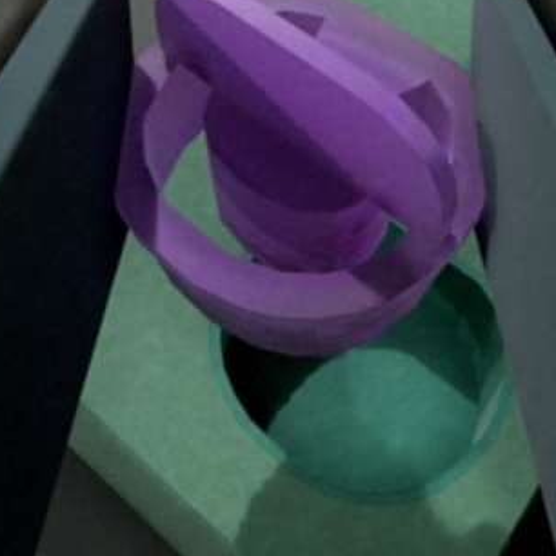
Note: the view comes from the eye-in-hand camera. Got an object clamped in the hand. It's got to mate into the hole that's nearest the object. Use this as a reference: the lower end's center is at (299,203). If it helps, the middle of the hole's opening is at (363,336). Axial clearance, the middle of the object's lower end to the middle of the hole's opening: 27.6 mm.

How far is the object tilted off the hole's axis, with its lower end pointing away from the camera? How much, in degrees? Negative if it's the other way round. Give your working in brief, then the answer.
If it were straight, the object would be seen about 29° from end-on
It's seen about 28° from end-on
Its upper end leans 29 - 28 = 1° toward the camera, so its lower end points away from the camera
Answer: 1

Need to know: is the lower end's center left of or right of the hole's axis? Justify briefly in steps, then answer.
Lower end at (299,203), hole at (363,336)
Gap along the axis ≈ 27.6 mm
Pushed straight in, it lands at (281,331)
Its miss has a component of 81.0 px left
Scale that way ≈ 9.52 px/mm
Offset = 81.0 / 9.52 = 8.5 mm
Answer: Left

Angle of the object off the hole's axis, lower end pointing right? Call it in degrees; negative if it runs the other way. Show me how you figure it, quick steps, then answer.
Lower end at (299,203)
20 mm back along its center line: (296,61)
If it were straight, that would be at (319,61)
The difference has a component of 21.3 px left
At about 14.4 px/mm, that's 21.3 / 14.4 = 1.5 mm
Its upper end leans asin(1.5 / 20) = 4° that way, so its lower end points right
Answer: 4
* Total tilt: 4°
